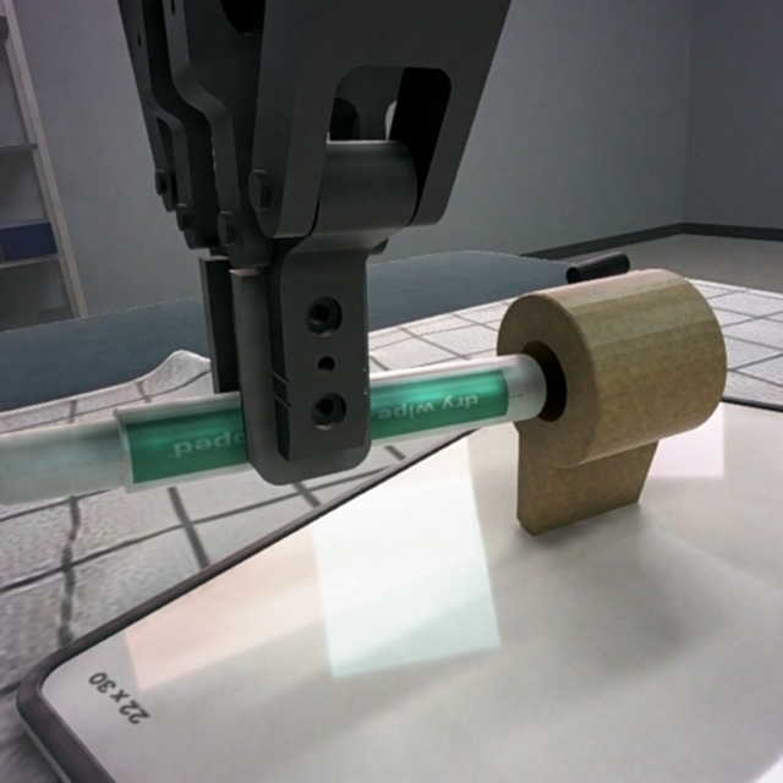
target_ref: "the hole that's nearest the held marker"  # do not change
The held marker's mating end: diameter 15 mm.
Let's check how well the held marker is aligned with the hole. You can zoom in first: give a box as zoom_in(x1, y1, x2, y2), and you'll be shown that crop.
zoom_in(310, 230, 630, 550)
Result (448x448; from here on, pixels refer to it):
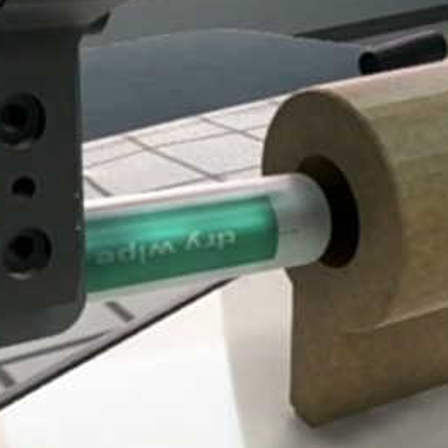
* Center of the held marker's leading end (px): (305, 217)
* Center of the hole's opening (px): (324, 211)
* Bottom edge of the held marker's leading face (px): (314, 262)
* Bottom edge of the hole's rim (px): (339, 268)
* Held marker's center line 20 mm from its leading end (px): (202, 234)
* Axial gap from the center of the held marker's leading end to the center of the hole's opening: 1.2 mm
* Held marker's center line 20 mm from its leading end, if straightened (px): (197, 244)
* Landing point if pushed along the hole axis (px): (311, 216)

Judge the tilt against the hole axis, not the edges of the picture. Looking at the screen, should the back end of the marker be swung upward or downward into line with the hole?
downward

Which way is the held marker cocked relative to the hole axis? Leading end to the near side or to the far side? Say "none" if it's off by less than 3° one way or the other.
Far side

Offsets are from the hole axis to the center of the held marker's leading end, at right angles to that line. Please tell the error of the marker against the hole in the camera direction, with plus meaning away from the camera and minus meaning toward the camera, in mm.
+4.1 mm

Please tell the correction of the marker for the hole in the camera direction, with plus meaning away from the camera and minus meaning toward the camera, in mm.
-4.1 mm
